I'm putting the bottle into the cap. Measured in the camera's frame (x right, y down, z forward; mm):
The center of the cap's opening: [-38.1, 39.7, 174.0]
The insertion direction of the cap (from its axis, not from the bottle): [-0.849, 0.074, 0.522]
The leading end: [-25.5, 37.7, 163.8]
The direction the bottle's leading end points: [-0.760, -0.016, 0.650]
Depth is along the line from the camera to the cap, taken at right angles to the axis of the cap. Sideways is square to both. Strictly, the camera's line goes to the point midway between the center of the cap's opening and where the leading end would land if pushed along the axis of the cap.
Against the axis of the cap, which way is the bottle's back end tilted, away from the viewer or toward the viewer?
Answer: toward

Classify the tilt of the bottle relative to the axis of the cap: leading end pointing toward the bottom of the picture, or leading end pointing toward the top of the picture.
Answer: up

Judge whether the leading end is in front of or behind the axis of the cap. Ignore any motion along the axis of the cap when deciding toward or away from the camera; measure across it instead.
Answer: in front
